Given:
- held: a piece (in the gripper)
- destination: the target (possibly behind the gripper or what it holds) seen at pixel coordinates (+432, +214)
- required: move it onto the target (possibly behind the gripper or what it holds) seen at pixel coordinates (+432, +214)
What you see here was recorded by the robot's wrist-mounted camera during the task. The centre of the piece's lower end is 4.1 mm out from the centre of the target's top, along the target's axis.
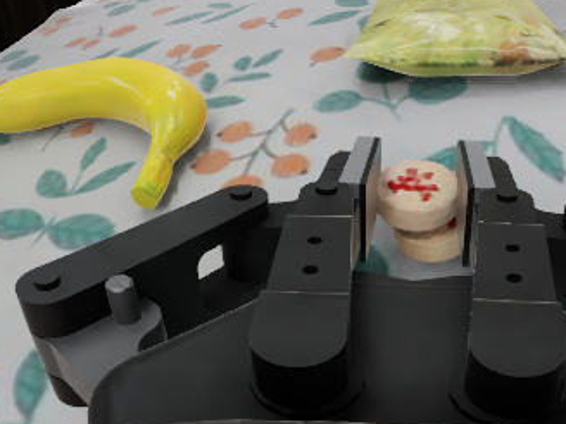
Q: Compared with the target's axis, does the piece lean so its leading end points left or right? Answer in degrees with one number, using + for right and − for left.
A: -9
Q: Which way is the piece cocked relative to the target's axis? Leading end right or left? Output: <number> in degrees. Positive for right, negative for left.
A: -9
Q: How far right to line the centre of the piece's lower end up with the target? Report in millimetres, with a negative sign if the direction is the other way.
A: 4
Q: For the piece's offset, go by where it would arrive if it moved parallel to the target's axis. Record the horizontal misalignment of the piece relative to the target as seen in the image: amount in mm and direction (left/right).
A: 4 mm left
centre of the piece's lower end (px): (416, 206)
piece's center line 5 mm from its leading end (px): (417, 193)
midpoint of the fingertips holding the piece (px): (417, 177)
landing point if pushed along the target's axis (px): (418, 216)
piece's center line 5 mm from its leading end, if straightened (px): (414, 193)
